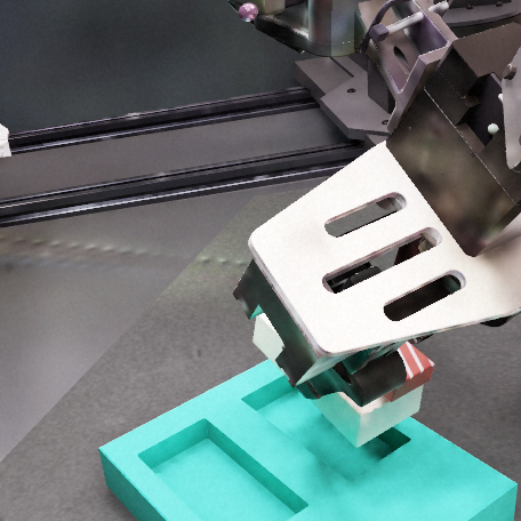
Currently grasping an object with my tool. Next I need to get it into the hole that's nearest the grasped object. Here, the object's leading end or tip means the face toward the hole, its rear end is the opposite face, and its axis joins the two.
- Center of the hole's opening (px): (321, 418)
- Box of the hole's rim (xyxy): [239, 366, 412, 481]
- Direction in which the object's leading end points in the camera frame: [0.00, 0.76, 0.65]
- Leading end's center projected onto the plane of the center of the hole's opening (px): (333, 417)
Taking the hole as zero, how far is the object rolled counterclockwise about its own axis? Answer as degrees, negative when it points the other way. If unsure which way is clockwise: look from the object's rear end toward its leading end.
-2
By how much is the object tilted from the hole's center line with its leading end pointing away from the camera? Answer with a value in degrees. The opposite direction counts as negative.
10
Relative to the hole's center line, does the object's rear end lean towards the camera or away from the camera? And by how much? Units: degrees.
Towards, 10°
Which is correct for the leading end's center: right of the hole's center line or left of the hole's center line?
Right
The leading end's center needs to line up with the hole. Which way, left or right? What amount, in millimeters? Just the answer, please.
Left, 5 mm
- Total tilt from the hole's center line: 13°
